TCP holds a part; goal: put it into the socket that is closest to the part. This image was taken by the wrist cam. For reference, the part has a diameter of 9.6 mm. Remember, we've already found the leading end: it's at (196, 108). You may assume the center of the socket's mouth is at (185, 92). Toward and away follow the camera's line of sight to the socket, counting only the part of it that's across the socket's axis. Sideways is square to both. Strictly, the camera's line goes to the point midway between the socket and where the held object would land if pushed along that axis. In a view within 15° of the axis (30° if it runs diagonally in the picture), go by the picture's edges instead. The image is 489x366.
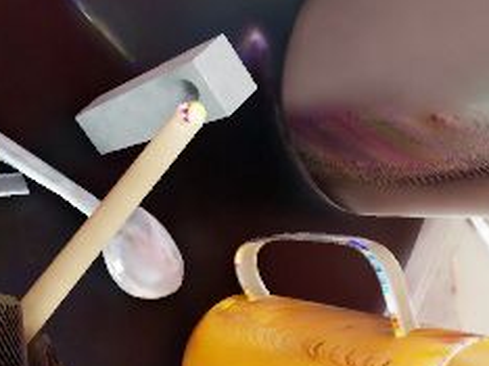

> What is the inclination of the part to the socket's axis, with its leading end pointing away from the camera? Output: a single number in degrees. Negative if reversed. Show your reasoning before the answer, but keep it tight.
If it were straight, the part would be seen about 49° from end-on
It's seen about 38° from end-on
Its tail end leans 49 - 38 = 11° closer to the camera, so its leading end points farther from the camera
So: 11
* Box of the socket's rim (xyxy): [172, 78, 199, 105]
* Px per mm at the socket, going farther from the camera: 2.1
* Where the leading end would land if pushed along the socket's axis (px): (203, 102)
